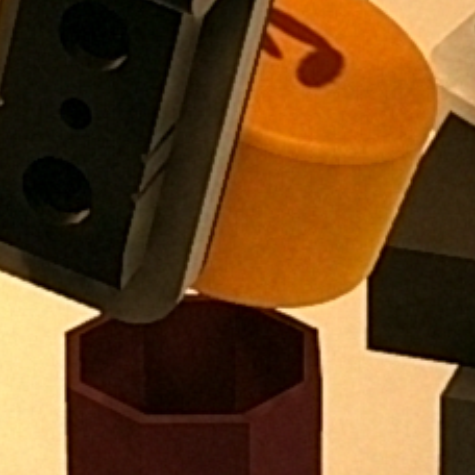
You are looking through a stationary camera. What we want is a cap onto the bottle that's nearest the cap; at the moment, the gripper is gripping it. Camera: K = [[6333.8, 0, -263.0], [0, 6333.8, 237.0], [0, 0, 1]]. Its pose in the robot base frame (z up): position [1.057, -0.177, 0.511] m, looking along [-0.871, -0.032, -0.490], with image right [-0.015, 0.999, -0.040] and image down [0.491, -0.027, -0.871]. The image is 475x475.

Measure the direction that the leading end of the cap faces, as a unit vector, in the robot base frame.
[-0.12, -0.33, -0.94]
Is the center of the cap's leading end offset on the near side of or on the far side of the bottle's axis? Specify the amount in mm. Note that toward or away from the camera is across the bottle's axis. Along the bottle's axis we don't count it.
1.1 mm to the near side
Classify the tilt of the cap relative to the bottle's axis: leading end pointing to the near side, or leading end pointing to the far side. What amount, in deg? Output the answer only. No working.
6° to the far side
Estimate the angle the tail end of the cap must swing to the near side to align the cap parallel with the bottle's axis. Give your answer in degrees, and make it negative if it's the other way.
-6
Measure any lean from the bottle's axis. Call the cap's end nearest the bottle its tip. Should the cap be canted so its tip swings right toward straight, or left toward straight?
Right
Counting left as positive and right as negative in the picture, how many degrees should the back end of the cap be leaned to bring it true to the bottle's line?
20°
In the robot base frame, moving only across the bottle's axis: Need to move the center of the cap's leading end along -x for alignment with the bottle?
Yes
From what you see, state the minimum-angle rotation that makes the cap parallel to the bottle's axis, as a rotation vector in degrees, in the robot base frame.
[19, -7, 0]
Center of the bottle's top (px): [192, 356]
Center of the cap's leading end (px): [216, 200]
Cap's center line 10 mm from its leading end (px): [254, 114]
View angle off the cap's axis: 57°
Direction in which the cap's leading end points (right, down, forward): [-0.29, 0.76, 0.58]
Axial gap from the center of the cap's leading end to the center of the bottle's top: 16.9 mm
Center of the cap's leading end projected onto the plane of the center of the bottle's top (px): [216, 363]
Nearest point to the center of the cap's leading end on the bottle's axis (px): [191, 194]
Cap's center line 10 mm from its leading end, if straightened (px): [216, 102]
